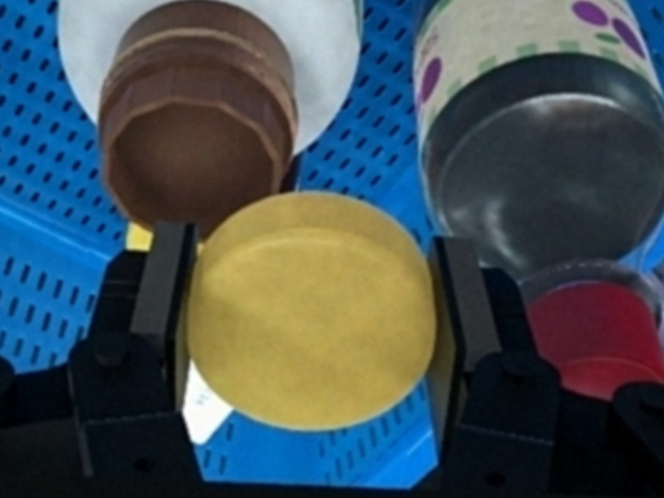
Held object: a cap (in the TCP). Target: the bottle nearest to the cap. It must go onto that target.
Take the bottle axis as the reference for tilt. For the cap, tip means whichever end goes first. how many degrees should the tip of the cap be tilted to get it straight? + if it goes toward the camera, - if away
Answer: +6.8°
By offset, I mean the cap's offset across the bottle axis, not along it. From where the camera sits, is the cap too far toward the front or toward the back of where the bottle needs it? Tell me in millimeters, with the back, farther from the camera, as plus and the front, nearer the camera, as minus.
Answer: -3 mm
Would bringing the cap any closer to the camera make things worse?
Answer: Yes
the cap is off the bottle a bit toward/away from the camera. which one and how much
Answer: toward, 3 mm
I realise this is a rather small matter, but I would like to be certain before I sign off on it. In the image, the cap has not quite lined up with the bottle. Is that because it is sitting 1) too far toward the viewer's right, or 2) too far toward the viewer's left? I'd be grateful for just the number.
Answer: 1
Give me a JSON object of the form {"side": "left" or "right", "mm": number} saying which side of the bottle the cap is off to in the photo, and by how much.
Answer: {"side": "right", "mm": 23}
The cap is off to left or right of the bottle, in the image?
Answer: Right
